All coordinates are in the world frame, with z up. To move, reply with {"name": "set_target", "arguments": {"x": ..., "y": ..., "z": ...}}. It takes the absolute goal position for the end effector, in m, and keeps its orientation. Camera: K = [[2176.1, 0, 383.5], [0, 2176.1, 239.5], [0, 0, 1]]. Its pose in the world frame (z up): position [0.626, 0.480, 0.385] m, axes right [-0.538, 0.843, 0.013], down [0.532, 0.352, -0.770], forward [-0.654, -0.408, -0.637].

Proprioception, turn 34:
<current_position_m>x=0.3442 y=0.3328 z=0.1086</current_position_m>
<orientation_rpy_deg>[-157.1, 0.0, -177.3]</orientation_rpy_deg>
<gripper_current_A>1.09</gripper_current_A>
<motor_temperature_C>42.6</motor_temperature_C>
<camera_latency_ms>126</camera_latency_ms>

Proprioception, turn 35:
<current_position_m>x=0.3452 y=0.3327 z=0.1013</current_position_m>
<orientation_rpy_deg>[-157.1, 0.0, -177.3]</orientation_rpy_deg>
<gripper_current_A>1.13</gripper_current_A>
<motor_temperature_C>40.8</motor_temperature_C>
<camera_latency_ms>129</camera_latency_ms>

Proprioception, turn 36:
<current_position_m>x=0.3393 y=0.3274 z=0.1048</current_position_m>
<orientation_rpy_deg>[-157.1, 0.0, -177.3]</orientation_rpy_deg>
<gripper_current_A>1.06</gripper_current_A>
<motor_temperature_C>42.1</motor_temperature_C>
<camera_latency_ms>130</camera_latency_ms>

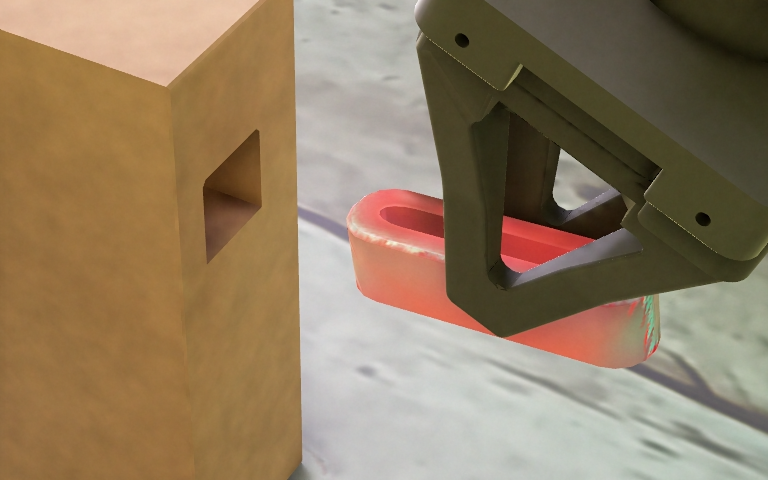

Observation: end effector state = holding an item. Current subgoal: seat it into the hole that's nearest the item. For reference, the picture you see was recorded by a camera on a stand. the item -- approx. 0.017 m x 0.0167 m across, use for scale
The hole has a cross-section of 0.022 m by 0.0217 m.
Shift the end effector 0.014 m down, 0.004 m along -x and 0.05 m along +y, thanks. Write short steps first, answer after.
Now at x=0.3393 y=0.3274 z=0.1048
Move by x=-0.0040 y=0.0500 z=-0.0140
x: 0.3393 - 0.0040 = 0.3353
y: 0.3274 + 0.0500 = 0.3774
z: 0.1048 - 0.0140 = 0.0908
Answer: {"name": "set_target", "arguments": {"x": 0.3353, "y": 0.3774, "z": 0.0908}}
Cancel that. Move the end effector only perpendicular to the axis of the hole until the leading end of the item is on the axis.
{"name": "set_target", "arguments": {"x": 0.3391, "y": 0.3274, "z": 0.1032}}
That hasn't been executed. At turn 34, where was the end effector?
x=0.3442 y=0.3328 z=0.1086
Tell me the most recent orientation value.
[-157.1, 0.0, -177.3]
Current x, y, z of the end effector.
x=0.3393 y=0.3274 z=0.1048
